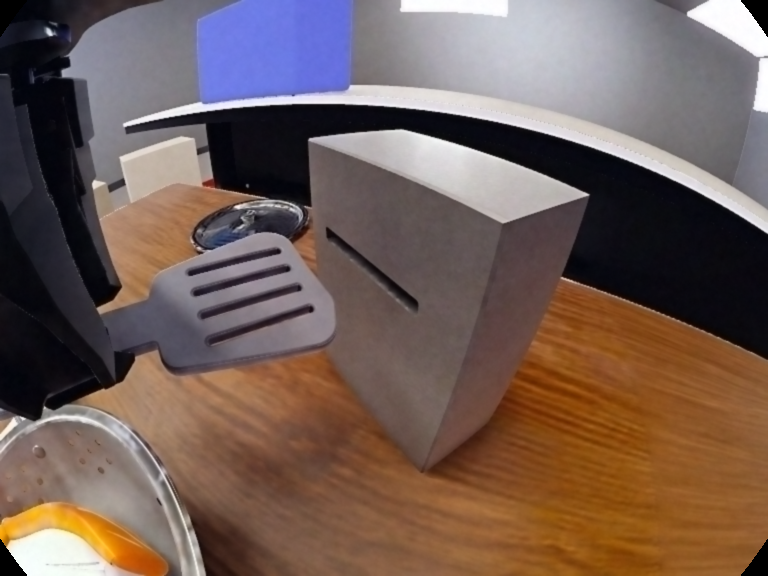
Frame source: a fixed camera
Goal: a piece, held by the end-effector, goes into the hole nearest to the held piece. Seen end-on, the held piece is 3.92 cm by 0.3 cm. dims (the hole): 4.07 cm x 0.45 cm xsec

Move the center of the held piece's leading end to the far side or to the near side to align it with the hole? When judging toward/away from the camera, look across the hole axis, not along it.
near side
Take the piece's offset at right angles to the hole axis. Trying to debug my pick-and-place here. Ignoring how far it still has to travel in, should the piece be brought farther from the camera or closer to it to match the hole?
Closer
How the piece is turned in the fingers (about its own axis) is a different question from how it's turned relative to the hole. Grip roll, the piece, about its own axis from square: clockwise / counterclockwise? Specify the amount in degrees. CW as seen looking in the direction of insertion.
9° clockwise
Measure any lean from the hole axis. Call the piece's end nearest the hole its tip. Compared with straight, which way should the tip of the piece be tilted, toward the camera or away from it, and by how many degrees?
Toward the camera, 4°
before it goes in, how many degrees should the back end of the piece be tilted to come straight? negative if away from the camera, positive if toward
-4°
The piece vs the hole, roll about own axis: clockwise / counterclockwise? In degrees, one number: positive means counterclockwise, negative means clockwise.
-13
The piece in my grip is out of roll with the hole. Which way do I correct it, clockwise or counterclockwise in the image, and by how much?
Counterclockwise, by 13°.
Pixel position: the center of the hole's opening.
(363,264)
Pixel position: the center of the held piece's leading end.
(315,275)
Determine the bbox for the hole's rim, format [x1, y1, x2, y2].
[325, 225, 419, 318]
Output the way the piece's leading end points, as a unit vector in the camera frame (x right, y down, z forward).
[0.79, -0.26, 0.55]
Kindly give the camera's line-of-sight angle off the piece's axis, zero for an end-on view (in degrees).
68
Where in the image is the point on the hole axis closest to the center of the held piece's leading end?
(325,278)
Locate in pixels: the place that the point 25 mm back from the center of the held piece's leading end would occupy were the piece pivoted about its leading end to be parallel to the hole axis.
(219,310)
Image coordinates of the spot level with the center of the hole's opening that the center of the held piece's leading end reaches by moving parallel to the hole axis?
(352,262)
